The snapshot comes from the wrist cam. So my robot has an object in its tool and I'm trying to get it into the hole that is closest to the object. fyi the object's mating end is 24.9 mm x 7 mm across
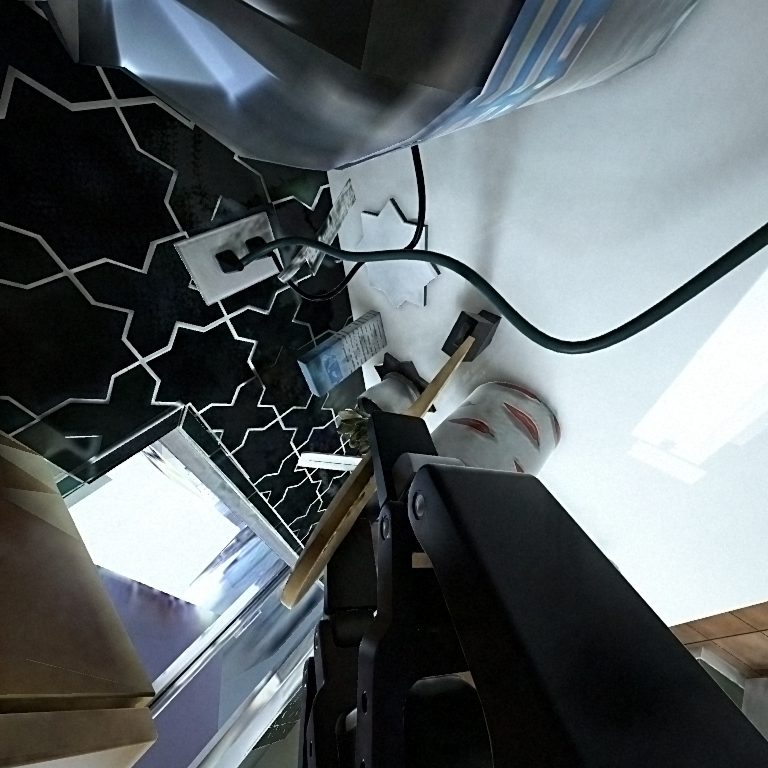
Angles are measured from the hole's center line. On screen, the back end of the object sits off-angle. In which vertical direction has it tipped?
Down

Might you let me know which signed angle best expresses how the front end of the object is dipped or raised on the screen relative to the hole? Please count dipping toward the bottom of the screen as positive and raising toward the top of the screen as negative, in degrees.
-14°

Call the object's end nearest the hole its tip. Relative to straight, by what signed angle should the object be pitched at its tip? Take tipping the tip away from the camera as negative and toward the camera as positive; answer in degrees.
+24°

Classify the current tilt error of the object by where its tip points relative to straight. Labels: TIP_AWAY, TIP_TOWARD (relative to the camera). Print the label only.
TIP_AWAY

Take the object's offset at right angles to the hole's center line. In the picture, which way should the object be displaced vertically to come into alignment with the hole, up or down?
Up

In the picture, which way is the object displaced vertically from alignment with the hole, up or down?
Down

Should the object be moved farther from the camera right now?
Yes

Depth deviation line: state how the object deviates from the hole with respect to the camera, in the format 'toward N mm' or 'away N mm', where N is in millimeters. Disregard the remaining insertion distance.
toward 11.9 mm
